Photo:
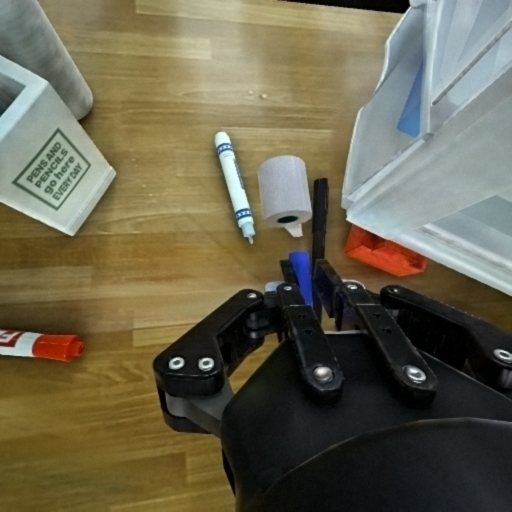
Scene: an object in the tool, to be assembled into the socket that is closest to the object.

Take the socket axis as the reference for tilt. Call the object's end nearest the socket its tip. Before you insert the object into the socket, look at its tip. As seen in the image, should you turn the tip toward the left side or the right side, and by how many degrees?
The left side, 3 degrees

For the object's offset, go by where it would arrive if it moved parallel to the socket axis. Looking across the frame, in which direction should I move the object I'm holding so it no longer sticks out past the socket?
To the left.
